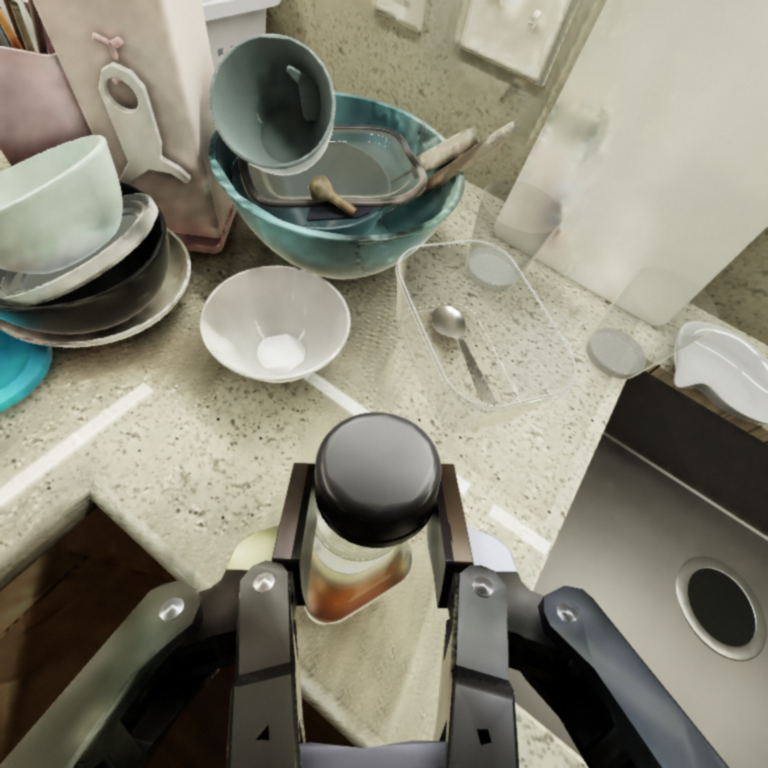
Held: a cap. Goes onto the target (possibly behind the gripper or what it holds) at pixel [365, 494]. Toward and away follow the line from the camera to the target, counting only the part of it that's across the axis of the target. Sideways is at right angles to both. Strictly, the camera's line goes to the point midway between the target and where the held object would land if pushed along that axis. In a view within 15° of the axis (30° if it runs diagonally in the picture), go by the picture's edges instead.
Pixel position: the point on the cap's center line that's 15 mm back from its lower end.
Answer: (378, 460)
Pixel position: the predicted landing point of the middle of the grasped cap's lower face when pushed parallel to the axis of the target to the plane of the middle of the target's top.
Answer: (372, 494)
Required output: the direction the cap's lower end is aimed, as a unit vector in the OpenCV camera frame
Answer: [-0.06, 0.70, 0.71]
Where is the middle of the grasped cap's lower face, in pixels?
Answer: (375, 486)
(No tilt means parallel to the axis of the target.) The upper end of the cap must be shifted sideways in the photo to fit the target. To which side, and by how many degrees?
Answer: Right, 9°
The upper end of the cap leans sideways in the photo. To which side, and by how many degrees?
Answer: Left, 9°
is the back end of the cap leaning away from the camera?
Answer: yes
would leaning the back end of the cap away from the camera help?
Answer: no
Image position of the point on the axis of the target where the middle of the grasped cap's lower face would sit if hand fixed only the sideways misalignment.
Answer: (369, 486)
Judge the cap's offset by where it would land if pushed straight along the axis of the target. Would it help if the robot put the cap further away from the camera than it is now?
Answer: No
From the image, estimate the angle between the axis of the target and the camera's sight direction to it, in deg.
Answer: 17 degrees
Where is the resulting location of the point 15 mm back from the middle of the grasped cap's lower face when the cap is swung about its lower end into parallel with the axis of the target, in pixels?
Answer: (382, 471)
